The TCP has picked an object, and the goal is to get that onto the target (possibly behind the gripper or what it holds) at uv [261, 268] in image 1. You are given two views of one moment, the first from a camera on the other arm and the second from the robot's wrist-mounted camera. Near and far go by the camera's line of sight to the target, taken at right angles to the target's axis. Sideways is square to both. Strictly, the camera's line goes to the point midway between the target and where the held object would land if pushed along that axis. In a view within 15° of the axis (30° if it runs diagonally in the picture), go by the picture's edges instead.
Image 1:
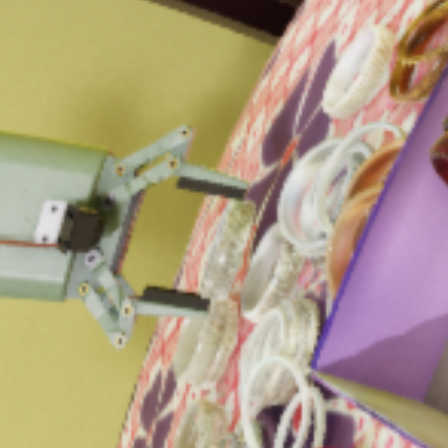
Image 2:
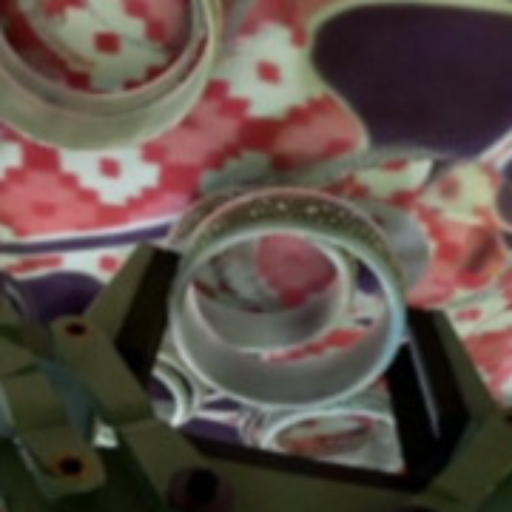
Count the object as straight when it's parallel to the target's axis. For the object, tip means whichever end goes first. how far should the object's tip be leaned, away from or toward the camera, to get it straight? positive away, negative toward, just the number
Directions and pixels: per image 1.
+12°
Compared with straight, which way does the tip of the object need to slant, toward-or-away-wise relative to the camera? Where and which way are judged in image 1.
Away from the camera
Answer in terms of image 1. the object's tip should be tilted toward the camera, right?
no
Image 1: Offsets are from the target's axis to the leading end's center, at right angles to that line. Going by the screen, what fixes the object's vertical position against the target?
Bring it lower
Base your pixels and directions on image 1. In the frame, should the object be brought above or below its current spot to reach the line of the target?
Below
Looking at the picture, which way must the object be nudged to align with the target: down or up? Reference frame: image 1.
Down
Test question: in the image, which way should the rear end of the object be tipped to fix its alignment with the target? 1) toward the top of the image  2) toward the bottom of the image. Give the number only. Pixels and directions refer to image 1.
1
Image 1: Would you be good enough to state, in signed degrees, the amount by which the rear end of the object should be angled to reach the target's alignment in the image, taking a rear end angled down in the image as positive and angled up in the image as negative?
-3°
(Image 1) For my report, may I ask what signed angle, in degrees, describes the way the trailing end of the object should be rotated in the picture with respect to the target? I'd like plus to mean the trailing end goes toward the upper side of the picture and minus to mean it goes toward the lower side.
+3°
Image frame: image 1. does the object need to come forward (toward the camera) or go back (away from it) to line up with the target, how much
forward, 20.1 mm
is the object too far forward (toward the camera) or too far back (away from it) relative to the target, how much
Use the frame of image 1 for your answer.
too far back, 20.1 mm
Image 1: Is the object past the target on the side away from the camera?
Yes
